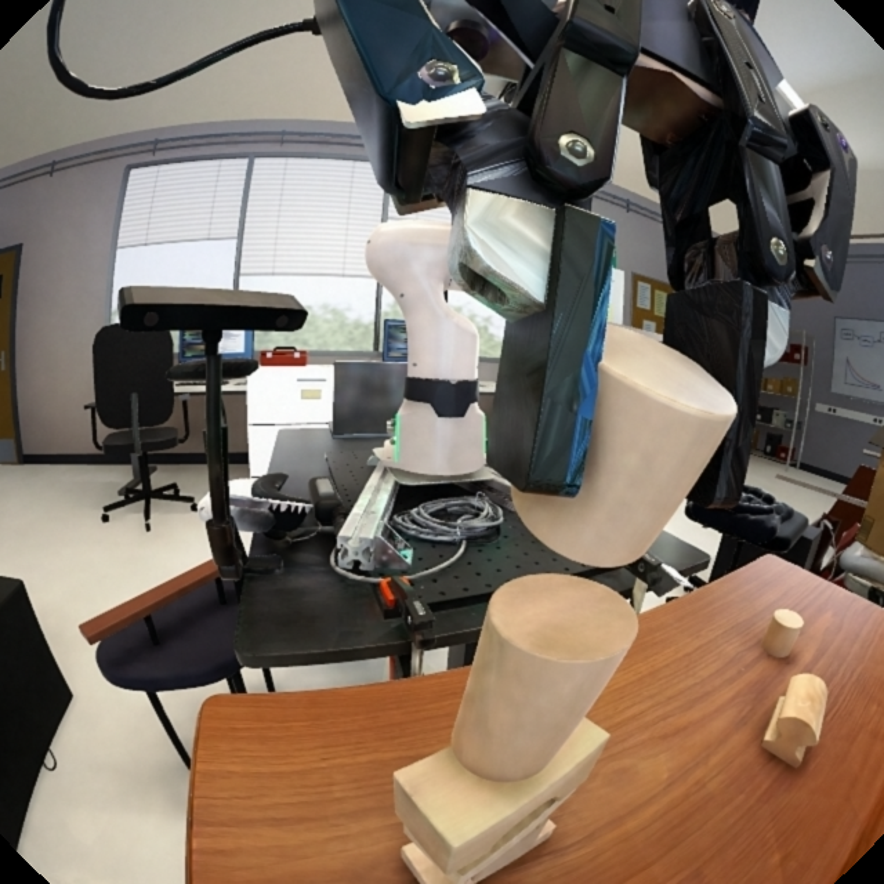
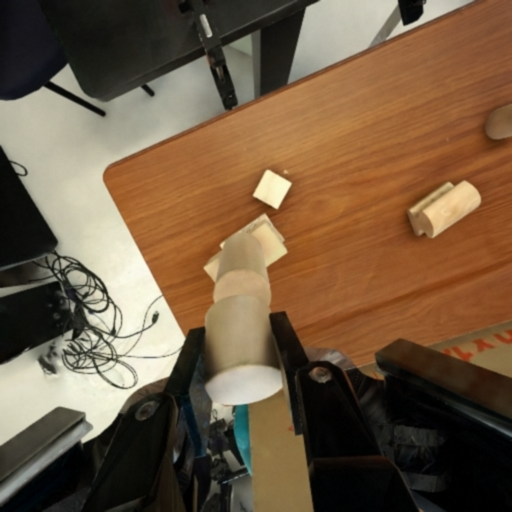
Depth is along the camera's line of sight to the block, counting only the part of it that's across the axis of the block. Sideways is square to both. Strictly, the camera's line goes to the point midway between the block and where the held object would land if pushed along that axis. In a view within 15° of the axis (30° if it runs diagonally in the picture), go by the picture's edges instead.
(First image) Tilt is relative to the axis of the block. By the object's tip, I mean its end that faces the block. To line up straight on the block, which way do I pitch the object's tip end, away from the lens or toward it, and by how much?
Toward the lens, 19.2°
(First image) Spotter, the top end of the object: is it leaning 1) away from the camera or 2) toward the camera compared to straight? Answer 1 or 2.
2
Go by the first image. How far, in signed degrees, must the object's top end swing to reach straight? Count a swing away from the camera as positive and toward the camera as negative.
+19.2°
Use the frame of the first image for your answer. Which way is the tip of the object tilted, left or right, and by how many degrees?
Left, 16.3 degrees
